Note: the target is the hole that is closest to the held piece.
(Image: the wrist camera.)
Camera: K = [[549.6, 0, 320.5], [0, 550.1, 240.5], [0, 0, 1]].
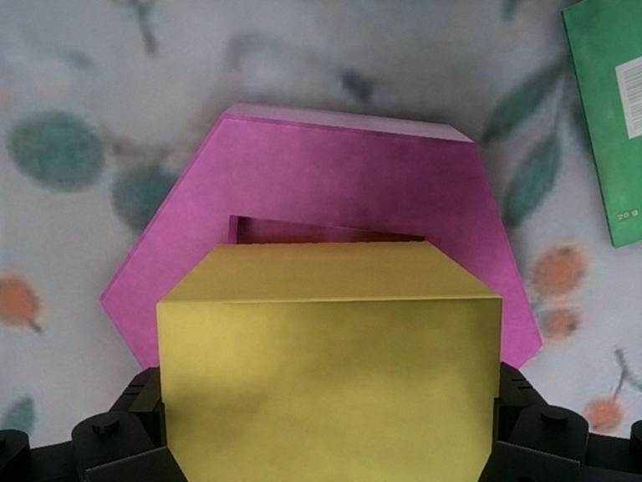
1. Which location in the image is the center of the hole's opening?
(324, 323)
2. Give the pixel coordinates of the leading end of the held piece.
(325, 347)
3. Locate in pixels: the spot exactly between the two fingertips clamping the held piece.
(326, 379)
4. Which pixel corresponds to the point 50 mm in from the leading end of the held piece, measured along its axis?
(328, 419)
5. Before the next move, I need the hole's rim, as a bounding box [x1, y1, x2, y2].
[218, 214, 443, 417]
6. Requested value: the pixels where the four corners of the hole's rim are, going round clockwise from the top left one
(229, 214), (443, 238), (406, 417), (218, 399)
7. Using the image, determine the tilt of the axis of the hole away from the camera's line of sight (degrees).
29°
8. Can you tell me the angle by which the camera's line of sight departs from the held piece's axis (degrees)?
20°
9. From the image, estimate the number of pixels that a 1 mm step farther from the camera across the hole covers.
2.5
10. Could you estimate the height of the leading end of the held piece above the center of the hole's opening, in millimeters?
9.4 mm
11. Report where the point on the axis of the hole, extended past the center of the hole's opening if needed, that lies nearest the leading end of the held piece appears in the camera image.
(324, 337)
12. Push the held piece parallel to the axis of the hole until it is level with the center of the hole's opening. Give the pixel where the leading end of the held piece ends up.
(325, 333)
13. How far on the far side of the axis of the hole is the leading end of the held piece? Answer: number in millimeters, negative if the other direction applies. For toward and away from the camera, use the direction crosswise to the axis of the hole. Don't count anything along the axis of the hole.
3.9
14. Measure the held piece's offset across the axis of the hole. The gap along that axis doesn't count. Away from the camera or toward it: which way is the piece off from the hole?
away
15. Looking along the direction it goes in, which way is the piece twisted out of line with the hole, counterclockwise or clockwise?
It's twisted 7° counterclockwise out of line.
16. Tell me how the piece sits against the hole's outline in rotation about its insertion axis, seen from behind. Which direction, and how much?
Counterclockwise, 7 degrees
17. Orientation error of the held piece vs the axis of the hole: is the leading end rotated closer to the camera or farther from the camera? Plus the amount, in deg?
Farther, 11°
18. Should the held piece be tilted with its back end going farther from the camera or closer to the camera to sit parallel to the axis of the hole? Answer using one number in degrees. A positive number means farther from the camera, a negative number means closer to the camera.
11
